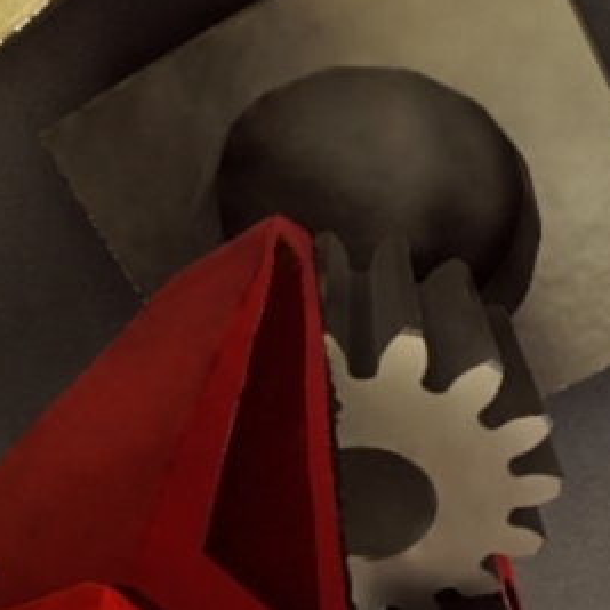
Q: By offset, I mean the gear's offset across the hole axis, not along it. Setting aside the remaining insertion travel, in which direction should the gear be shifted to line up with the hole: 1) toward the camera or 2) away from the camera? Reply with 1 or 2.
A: 1

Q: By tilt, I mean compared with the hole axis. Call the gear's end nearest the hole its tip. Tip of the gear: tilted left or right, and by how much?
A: Left by 3°
